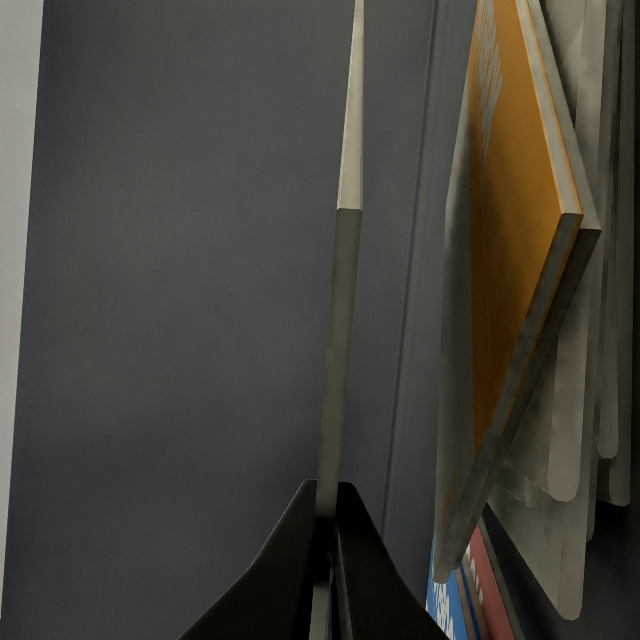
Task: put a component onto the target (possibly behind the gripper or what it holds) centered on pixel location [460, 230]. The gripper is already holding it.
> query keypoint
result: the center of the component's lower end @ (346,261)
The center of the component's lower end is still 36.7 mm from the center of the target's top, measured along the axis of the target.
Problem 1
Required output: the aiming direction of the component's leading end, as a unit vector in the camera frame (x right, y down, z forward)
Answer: [1.00, 0.06, -0.03]
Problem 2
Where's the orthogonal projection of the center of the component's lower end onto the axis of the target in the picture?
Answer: (356,223)
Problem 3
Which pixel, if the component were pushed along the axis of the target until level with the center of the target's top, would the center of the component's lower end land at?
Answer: (461,270)
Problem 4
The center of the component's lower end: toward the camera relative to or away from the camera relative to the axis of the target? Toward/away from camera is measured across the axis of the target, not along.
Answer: toward
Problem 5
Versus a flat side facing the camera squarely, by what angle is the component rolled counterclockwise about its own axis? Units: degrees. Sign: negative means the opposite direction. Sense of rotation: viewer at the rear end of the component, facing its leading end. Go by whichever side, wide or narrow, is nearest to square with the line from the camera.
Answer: -32
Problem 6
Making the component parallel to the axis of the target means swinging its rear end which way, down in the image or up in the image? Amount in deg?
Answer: 1° up
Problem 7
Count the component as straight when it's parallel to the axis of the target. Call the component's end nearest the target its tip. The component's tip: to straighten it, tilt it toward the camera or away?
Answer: Toward, by 8°.
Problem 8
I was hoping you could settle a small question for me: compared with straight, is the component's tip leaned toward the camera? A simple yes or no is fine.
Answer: No
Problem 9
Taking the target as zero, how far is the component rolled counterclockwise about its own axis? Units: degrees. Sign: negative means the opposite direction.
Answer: 8
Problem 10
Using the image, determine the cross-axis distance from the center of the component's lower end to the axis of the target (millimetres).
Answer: 25
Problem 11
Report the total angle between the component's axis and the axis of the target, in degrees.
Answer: 8
